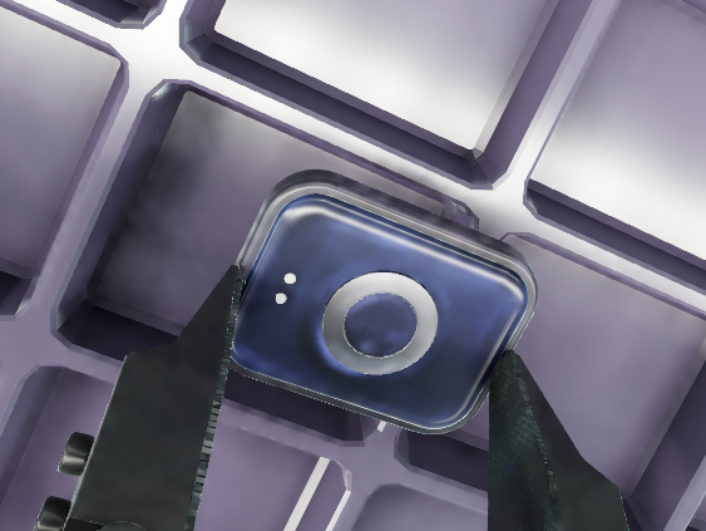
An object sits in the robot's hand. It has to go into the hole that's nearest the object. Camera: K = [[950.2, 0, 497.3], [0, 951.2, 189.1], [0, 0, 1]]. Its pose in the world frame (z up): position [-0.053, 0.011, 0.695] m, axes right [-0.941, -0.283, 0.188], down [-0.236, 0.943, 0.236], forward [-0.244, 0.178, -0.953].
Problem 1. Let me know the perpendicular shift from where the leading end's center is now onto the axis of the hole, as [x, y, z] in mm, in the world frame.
[18.5, 5.8, 0.0]
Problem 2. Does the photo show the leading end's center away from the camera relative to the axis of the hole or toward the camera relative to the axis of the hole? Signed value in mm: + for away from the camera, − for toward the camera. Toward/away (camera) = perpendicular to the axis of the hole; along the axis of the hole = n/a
-0.5
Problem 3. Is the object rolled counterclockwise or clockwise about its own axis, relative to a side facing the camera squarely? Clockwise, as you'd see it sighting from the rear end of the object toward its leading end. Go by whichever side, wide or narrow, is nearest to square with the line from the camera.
clockwise
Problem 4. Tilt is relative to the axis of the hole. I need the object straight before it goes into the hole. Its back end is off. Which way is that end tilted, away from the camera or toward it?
Away from the camera.
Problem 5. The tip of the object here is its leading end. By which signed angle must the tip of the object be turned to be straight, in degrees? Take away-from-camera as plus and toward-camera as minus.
+7.1°
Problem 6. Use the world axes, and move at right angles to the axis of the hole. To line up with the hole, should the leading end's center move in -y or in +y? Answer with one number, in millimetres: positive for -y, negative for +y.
-5.8
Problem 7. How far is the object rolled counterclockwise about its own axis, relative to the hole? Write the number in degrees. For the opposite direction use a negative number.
0.6
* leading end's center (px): (376, 296)
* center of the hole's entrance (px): (271, 274)
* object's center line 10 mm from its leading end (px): (380, 323)
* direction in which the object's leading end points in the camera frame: [-0.18, -0.35, 0.92]
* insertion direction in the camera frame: [-0.19, -0.24, 0.95]
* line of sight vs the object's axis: 27.4°
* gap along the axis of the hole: 17.0 mm
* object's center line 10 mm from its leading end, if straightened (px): (380, 316)
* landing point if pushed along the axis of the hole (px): (371, 267)
